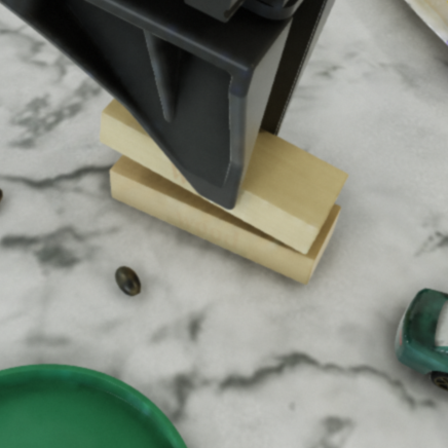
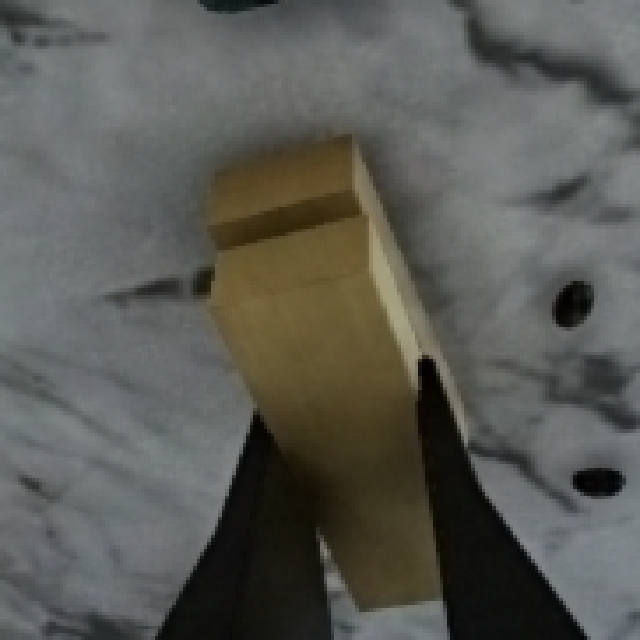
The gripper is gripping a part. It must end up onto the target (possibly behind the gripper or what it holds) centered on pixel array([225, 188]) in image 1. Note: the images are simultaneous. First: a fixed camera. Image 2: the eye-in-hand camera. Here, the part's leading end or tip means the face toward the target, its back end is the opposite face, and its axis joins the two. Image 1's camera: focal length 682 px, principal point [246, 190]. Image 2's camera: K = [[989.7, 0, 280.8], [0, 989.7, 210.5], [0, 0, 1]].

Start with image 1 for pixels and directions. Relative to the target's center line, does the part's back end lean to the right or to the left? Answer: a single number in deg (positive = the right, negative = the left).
+7
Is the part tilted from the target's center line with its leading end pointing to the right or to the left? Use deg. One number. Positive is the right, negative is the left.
-7
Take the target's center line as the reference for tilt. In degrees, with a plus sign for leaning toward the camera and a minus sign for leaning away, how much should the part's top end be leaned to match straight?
-4°
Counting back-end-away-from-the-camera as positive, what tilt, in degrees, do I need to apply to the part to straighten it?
4 degrees
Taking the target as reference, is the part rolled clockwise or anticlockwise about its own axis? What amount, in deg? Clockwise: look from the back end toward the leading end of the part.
0°
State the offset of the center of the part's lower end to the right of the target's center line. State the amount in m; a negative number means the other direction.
-0.0027
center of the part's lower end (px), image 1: [218, 171]
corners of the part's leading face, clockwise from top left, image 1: [140, 95], [334, 199], [305, 255], [98, 141]
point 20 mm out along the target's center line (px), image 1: [230, 146]
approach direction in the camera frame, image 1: [-0.10, 0.64, 0.76]
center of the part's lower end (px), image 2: [363, 400]
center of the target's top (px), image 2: [351, 356]
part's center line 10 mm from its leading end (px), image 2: [363, 442]
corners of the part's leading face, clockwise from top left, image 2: [217, 250], [369, 210], [485, 525], [359, 548]
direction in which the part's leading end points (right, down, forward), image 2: [0.07, -0.54, 0.84]
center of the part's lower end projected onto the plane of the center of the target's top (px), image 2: [362, 364]
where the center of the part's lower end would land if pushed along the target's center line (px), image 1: [217, 187]
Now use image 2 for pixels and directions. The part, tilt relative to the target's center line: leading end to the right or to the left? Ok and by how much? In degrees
1° right
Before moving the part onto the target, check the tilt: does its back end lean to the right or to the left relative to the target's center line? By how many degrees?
1° left
